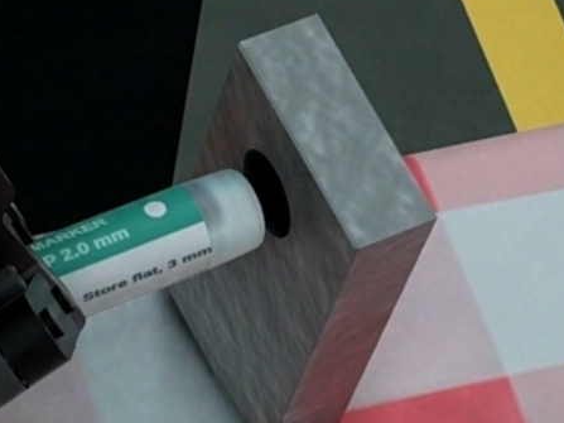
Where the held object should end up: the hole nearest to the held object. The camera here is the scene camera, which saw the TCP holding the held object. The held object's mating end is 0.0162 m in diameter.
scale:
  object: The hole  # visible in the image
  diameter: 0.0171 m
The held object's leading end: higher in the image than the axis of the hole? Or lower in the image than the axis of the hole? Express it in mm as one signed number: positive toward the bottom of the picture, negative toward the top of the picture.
0.9

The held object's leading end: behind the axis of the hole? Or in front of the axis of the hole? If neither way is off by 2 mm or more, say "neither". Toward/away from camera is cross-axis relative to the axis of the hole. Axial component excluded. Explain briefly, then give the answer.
Leading end at (247, 206), hole at (266, 193)
Gap along the axis ≈ 2.4 mm
Pushed straight in, it lands at (258, 201)
Its miss has a component of 10.1 px away from the viewer
Scale that way ≈ 2.05 px/mm
Offset = 10.1 / 2.05 = 4.9 mm
Final answer: behind
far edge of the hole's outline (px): (250, 199)
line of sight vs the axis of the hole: 68°
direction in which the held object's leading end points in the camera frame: [0.87, -0.34, 0.36]
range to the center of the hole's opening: 65.8 cm
